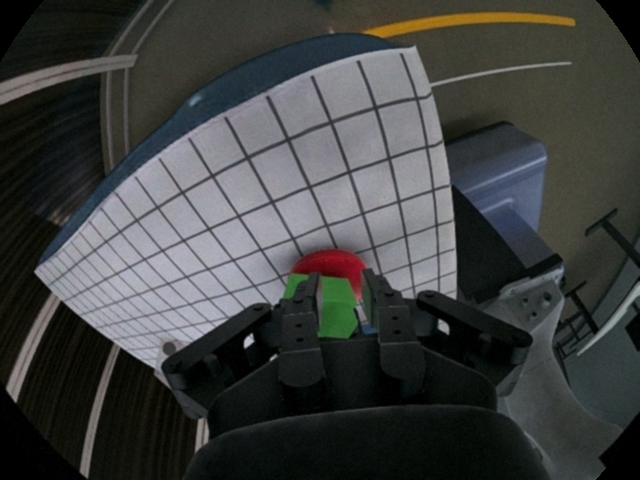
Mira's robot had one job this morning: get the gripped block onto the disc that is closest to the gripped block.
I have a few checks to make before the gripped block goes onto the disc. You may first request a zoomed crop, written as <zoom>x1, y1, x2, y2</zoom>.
<zoom>190, 190, 370, 370</zoom>
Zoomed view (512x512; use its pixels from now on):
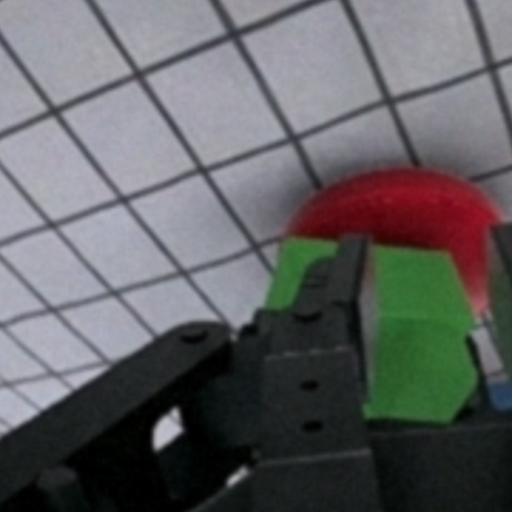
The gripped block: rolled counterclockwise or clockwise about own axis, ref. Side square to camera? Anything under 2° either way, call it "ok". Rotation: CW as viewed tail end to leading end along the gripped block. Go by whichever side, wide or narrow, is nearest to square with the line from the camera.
clockwise
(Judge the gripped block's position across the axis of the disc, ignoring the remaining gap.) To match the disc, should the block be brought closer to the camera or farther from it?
Farther
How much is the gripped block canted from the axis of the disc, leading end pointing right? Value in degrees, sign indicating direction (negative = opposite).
-8.1
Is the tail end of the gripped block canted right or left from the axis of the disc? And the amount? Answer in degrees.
right, 8.1°
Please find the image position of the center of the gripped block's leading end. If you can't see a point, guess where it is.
(346, 304)
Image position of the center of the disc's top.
(397, 281)
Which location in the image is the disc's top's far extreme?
(400, 347)
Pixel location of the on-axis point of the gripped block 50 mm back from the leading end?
(373, 410)
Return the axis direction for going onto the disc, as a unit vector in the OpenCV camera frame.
[-0.06, -0.63, 0.78]
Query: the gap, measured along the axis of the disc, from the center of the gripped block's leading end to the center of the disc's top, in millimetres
13.9 mm
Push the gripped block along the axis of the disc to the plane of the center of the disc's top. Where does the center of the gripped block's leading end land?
(345, 277)
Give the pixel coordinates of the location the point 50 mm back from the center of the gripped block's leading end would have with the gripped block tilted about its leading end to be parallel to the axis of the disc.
(353, 415)
